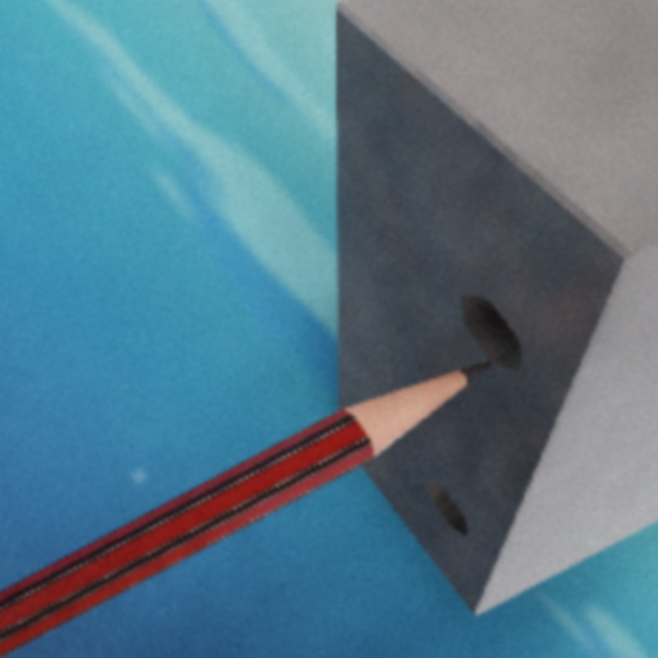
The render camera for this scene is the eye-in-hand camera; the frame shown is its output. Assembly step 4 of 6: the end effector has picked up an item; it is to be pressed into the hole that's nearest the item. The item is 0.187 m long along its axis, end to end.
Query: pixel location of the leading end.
(491, 361)

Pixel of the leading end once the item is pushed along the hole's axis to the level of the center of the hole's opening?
(499, 357)

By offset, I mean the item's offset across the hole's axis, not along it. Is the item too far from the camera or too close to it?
Too far from the camera, by 2.4 mm.

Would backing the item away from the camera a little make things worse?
Yes

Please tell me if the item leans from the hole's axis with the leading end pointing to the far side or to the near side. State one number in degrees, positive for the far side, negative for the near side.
1

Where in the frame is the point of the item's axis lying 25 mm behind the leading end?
(315, 455)

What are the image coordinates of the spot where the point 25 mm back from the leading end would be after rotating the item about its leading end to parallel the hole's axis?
(315, 456)

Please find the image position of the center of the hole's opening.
(490, 332)

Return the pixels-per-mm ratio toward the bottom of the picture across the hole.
8.4
